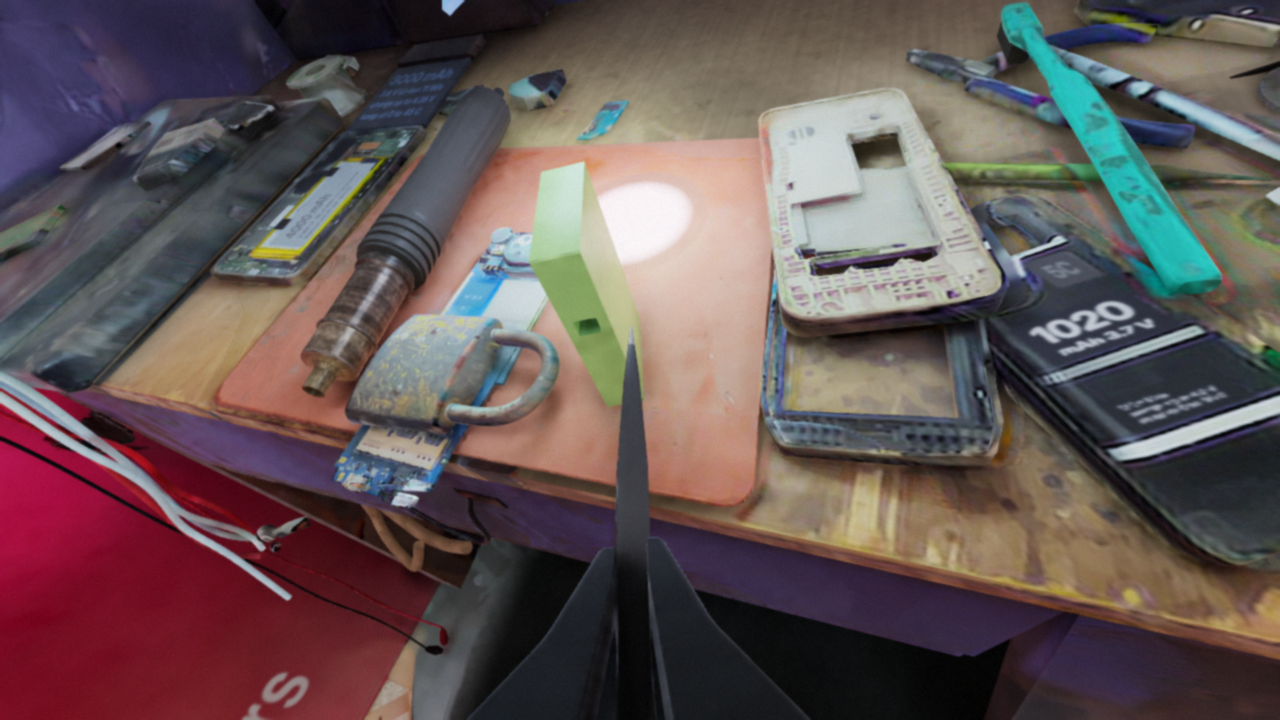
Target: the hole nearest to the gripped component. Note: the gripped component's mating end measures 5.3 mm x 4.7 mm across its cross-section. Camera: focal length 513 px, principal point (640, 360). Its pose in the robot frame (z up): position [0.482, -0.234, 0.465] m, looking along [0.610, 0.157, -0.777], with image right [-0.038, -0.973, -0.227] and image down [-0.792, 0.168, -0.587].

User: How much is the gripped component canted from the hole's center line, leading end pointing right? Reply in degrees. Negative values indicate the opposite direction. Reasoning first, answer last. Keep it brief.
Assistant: Leading end at (630, 328)
50 mm back along its center line: (631, 493)
If it were straight, that would be at (636, 491)
The difference has a component of 4.9 px left
At about 4.3 px/mm, that's 4.9 / 4.3 = 1.1 mm
Its tail end leans asin(1.1 / 50) = 1° that way, so its leading end points right
Answer: 1
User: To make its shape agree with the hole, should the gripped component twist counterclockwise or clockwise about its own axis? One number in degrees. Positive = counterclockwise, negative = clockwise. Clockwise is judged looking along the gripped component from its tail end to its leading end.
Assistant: 21
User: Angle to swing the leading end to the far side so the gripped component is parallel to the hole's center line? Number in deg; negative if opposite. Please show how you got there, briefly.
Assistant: If it were straight, the gripped component would be seen about 49° from end-on
It's seen about 50° from end-on
Its tail end leans 50 - 49 = 1° to the far side, so its leading end points to the near side
Answer: 1
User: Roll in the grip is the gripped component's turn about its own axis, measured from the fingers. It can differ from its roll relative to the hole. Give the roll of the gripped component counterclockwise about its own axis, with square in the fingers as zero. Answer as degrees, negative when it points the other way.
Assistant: -9
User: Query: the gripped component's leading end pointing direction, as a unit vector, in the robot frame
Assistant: [1.00, -0.03, 0.02]
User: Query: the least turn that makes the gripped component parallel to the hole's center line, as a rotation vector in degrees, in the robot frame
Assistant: [0, 1, 2]
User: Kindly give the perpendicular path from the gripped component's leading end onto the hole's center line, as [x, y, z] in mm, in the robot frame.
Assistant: [0.0, 12.8, 1.3]
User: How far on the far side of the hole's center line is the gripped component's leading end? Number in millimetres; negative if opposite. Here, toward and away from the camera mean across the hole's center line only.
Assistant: -2.2
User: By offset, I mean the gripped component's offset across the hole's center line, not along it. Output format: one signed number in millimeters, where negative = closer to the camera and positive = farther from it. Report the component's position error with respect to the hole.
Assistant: -2.2
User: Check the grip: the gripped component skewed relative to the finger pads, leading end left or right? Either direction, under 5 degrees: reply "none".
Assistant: none
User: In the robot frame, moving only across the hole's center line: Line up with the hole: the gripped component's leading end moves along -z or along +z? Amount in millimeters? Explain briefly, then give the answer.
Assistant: Move right ≈ -12.7 mm, along [0.00, -0.96, -0.27]
Move to the far side ≈ 2.2 mm, along [0.00, 0.27, -0.96]
z: -12.7 × -0.27 + 2.2 × -0.96 = 1.3 mm
Answer: 1.3 mm +z
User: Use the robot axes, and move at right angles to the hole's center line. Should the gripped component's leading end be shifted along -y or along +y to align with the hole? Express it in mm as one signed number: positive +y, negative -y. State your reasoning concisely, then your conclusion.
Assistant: Move right ≈ -12.7 mm, along [0.00, -0.96, -0.27]
Move to the far side ≈ 2.2 mm, along [0.00, 0.27, -0.96]
y: -12.7 × -0.96 + 2.2 × 0.27 = 12.8 mm
Answer: 12.8
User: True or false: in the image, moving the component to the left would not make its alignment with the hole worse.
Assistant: True
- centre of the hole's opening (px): (587, 327)
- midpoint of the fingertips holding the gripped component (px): (632, 567)
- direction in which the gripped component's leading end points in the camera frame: [-0.01, -0.81, 0.59]
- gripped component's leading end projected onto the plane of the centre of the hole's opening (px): (630, 322)
